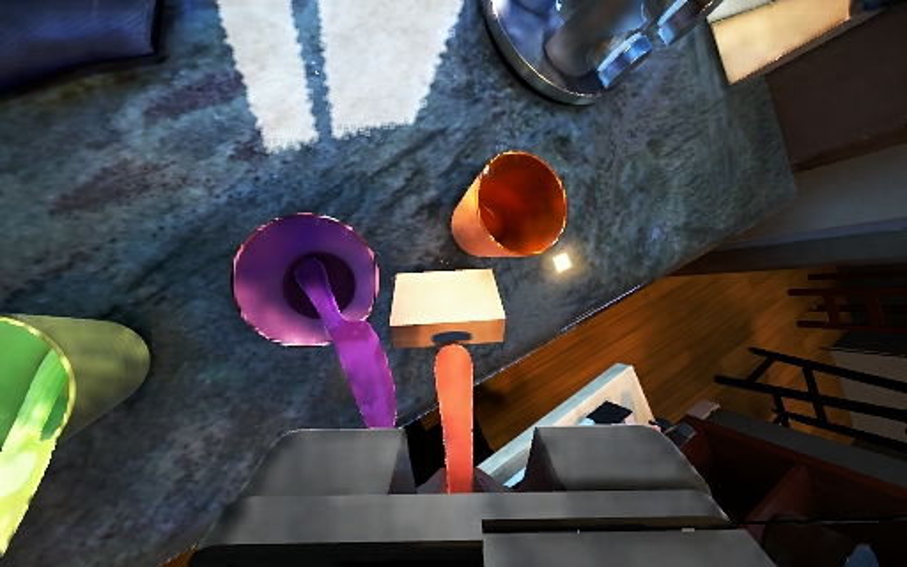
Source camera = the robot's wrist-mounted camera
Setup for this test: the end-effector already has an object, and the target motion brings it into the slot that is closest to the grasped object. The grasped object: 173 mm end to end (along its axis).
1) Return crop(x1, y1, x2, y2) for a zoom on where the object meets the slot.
crop(350, 280, 550, 480)
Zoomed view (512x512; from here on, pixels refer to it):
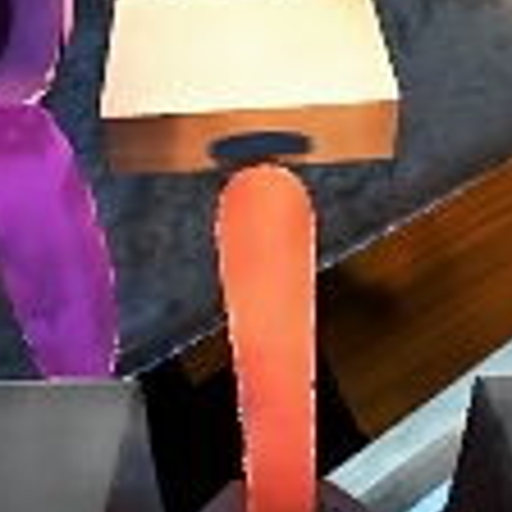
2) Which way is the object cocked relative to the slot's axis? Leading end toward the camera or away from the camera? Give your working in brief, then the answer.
If it were straight, the object would be seen about 48° from end-on
It's seen about 56° from end-on
Its rear end leans 56 - 48 = 8° away from the camera, so its leading end points toward the camera
Answer: toward
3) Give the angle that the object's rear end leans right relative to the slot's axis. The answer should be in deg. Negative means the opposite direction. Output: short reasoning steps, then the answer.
Leading end at (263, 170)
50 mm back along its center line: (278, 377)
If it were straight, that would be at (279, 362)
The difference has a component of 2.2 px left
At about 5.04 px/mm, that's 2.2 / 5.04 = 0.4 mm
Its rear end leans asin(0.4 / 50) = 0° that way
Answer: 0
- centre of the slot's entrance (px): (260, 144)
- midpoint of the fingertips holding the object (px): (277, 501)
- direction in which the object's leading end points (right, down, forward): [-0.06, -0.69, 0.72]
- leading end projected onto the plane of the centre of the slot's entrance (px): (261, 144)
